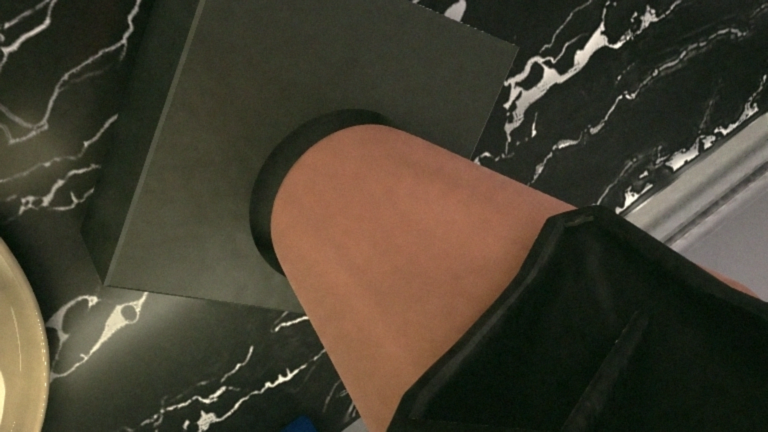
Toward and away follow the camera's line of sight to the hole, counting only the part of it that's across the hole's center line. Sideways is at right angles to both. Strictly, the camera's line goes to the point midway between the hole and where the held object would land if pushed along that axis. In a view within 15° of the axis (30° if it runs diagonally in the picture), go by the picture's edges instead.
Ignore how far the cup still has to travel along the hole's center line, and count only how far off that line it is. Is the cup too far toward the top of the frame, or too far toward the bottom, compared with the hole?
Too far toward the top

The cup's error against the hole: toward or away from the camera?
Toward

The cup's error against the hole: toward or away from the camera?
Toward

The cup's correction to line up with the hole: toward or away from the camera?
Away
